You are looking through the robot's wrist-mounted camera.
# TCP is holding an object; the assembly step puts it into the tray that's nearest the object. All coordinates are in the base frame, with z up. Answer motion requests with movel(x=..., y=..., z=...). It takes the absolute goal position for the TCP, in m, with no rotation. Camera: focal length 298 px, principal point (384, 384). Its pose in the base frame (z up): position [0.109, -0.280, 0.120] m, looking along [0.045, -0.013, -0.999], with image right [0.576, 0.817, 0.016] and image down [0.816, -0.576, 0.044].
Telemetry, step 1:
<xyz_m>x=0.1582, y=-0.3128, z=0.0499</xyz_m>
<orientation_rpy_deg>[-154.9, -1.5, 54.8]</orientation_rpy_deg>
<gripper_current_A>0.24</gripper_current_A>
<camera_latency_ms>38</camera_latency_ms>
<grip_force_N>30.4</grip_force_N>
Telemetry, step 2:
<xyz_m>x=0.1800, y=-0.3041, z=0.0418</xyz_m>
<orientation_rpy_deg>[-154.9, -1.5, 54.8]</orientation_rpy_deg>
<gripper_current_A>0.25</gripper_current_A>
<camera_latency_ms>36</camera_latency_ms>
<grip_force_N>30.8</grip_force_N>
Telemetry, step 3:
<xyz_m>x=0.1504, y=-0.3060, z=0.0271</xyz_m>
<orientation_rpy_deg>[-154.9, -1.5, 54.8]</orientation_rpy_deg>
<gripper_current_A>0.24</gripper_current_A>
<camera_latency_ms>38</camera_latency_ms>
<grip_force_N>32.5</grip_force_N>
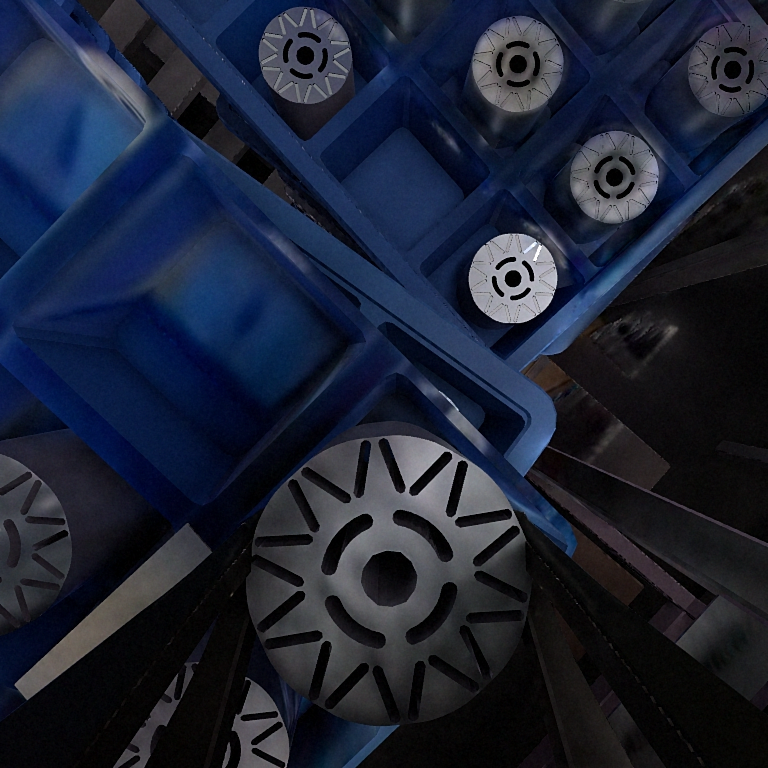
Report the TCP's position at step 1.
x=0.1582, y=-0.3128, z=0.0499
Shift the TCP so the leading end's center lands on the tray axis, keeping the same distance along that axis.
movel(x=0.1659, y=-0.3090, z=0.0271)
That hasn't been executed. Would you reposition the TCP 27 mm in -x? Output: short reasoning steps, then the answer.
Now at x=0.1504, y=-0.3060, z=0.0271
Move by x=-0.0270, y=0.0000, z=0.0000
x: 0.1504 - 0.0270 = 0.1234
y: -0.3060 + 0.0000 = -0.3060
z: 0.0271 + 0.0000 = 0.0271
So: movel(x=0.1234, y=-0.3060, z=0.0271)
